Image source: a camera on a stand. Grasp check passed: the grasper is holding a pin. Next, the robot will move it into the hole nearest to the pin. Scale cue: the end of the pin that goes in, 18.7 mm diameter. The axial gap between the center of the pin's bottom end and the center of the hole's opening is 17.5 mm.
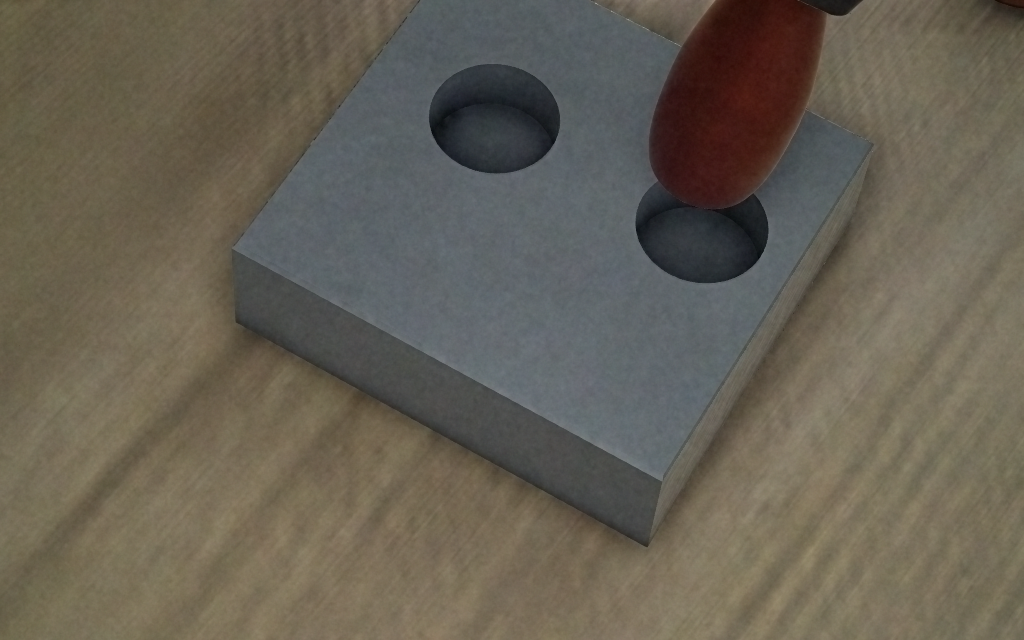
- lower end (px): [704, 160]
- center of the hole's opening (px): [702, 225]
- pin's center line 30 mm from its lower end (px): [759, 44]
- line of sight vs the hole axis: 32 deg
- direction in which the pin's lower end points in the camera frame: [-0.18, 0.46, 0.87]
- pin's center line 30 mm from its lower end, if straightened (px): [731, 35]
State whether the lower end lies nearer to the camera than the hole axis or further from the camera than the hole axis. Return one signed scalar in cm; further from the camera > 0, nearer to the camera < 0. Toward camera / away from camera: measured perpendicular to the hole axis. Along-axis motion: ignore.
-0.04
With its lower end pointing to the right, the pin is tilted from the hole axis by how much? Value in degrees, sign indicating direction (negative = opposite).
-7
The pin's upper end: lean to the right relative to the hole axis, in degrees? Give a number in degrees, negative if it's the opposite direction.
7
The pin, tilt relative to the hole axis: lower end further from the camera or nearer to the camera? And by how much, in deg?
further, 1 deg
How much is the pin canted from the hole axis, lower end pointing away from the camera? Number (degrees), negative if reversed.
1
